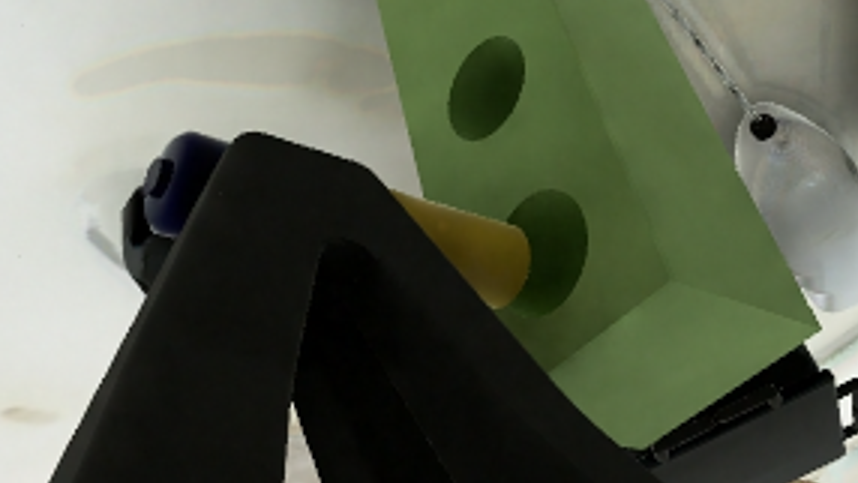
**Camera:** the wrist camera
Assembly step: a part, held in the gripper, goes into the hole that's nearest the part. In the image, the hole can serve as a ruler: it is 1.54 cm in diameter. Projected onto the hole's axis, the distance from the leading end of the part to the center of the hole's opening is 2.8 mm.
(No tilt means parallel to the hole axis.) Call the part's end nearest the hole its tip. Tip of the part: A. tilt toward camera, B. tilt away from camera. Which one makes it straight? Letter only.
B

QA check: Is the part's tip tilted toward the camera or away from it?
The tip is tilted 4° toward the camera.

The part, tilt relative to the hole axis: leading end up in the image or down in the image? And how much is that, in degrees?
Up, 1°

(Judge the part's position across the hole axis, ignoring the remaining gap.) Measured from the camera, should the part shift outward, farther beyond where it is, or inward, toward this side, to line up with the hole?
Inward

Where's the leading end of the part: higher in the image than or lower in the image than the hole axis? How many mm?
Lower, 2.7 mm

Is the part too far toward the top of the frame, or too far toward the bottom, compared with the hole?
Too far toward the bottom
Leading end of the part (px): (507, 267)
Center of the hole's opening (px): (539, 252)
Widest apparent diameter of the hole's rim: 132 px
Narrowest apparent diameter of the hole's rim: 90 px
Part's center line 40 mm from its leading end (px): (173, 181)
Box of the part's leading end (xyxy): [481, 226, 534, 309]
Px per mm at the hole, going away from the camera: 5.8
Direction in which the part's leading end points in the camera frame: [0.73, 0.32, 0.60]
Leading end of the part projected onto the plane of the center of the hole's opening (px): (523, 271)
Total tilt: 4°
